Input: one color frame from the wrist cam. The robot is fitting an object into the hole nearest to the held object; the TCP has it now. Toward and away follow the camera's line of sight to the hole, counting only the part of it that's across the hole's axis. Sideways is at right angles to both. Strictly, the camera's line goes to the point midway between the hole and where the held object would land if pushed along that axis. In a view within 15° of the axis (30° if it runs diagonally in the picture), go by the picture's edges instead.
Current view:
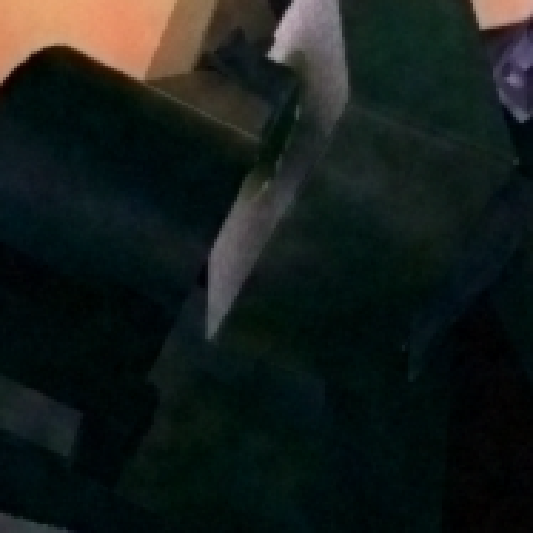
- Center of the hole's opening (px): (262, 278)
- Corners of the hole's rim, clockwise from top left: (216, 143), (347, 230), (318, 442), (156, 339)
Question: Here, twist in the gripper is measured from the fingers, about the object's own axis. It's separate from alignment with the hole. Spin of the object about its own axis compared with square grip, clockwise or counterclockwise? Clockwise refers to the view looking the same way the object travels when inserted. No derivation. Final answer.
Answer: Counterclockwise
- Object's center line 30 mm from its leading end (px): (389, 83)
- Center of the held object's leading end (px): (283, 264)
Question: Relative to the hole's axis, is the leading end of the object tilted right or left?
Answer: Right
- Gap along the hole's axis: 5.5 mm
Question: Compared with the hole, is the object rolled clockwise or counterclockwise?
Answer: Counterclockwise
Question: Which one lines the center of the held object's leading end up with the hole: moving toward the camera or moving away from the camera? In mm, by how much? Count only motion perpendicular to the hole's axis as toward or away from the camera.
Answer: Away, 2.1 mm
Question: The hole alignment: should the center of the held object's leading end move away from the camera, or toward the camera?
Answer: Away
